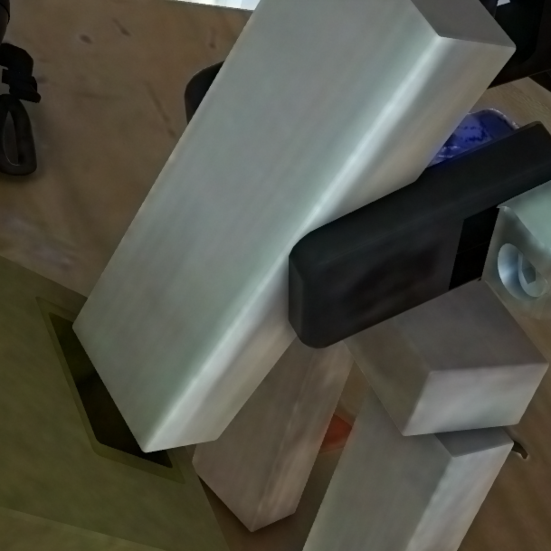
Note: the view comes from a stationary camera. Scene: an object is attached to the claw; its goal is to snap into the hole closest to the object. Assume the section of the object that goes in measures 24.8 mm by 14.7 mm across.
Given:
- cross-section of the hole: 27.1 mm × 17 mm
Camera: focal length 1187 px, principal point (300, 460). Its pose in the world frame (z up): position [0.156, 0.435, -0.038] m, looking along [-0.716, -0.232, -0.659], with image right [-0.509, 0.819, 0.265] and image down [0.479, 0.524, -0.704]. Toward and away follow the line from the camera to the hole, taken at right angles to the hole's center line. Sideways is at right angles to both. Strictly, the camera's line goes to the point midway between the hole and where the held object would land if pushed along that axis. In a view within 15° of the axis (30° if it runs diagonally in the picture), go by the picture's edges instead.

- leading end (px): (143, 384)
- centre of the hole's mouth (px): (110, 389)
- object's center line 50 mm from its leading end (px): (306, 140)
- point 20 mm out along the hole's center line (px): (199, 308)
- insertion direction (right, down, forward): [-0.73, 0.59, 0.35]
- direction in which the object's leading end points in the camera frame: [-0.50, 0.58, 0.64]
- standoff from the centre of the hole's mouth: 5.4 mm
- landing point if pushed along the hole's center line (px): (120, 405)
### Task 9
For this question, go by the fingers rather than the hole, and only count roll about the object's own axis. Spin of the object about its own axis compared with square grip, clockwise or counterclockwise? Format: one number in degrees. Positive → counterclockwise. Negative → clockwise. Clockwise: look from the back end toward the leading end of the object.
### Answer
+2
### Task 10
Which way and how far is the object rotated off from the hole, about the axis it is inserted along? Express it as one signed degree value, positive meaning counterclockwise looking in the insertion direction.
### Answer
+12°
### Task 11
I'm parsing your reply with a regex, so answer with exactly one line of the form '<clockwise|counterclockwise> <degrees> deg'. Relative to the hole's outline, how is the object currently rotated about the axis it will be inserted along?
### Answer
counterclockwise 12 deg
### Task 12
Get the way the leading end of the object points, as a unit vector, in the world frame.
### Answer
[0.07, -0.25, -0.96]
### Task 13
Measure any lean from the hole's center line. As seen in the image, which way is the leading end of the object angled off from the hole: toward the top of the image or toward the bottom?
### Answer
bottom
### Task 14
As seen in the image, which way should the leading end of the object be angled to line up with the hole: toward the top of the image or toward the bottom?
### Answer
top
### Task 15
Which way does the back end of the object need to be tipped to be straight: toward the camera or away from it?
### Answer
The back end needs to be tipped away from the camera.
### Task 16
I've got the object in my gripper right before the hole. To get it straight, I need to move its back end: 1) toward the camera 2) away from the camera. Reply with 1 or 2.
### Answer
2
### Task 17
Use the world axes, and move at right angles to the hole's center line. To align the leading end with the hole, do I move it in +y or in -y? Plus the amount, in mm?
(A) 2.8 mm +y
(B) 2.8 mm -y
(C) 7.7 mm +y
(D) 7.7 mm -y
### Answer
B
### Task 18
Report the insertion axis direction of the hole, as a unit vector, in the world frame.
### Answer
[0.40, -0.37, -0.84]
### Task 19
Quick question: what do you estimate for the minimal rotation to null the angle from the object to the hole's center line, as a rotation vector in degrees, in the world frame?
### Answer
[-8, -19, 4]
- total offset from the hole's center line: 3.1 mm
